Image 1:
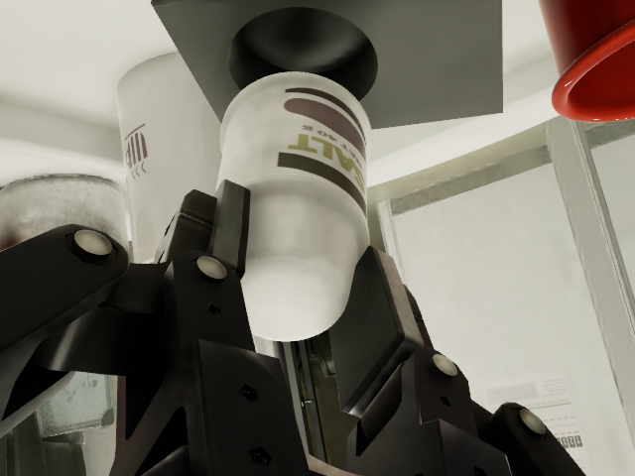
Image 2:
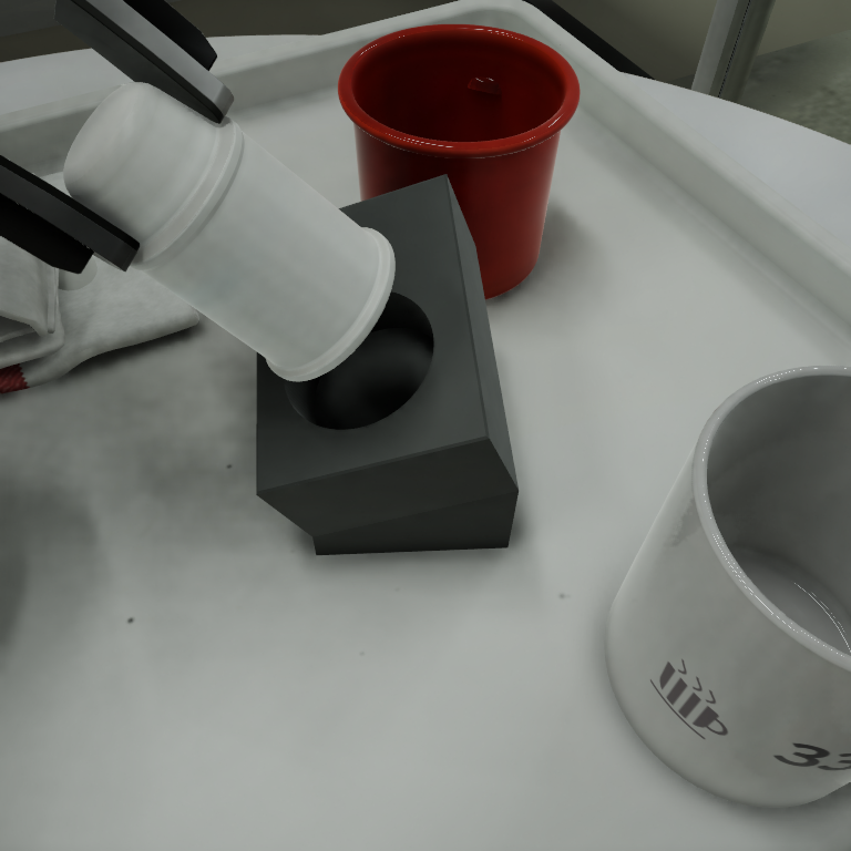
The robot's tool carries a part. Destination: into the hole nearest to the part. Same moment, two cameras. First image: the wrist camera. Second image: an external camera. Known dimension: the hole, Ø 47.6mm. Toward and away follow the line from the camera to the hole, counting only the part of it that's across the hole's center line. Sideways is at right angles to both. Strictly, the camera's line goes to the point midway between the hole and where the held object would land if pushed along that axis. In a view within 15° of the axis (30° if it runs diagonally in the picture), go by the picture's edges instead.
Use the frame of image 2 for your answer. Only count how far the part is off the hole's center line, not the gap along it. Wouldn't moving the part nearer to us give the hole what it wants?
No

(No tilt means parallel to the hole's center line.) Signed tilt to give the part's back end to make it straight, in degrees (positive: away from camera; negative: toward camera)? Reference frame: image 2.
-15°

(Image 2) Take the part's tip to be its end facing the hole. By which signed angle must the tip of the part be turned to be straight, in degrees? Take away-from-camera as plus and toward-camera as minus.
+15°

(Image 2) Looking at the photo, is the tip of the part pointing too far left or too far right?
It's pointing too far right.

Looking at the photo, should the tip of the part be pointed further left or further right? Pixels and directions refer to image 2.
It should be pointed further left.

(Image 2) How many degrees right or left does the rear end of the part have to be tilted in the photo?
15° right.

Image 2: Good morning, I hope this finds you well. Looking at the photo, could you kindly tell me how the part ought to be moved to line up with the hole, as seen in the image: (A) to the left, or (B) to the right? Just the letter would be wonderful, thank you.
A
